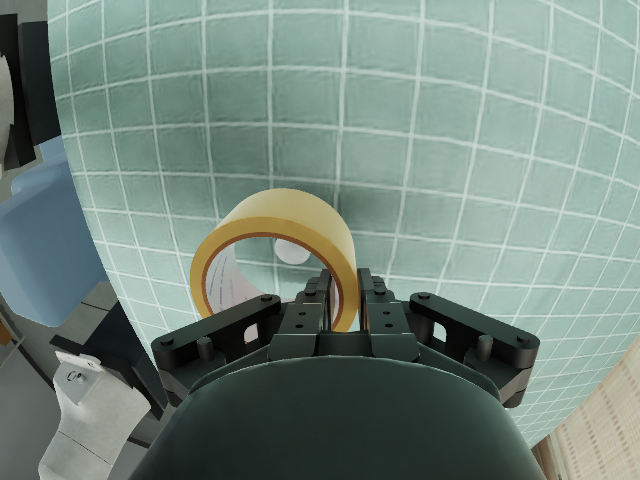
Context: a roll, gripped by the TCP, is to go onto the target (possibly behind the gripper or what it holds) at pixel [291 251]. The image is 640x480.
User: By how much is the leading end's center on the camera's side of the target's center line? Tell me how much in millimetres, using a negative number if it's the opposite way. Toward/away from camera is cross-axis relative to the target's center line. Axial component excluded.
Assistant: 12.2
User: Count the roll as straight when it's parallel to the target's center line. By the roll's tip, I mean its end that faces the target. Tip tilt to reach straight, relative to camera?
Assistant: 8° toward the camera.
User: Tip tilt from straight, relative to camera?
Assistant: 8° away from the camera.
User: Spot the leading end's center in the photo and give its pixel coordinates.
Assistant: [285, 254]
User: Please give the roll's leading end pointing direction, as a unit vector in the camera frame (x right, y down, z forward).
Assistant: [0.06, -0.40, 0.91]
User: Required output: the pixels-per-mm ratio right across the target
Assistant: 1.3
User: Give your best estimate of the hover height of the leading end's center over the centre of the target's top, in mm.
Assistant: 24.0
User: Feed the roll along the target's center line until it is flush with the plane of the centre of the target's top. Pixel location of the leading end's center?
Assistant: [292, 237]
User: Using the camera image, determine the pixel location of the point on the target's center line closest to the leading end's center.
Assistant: [285, 269]
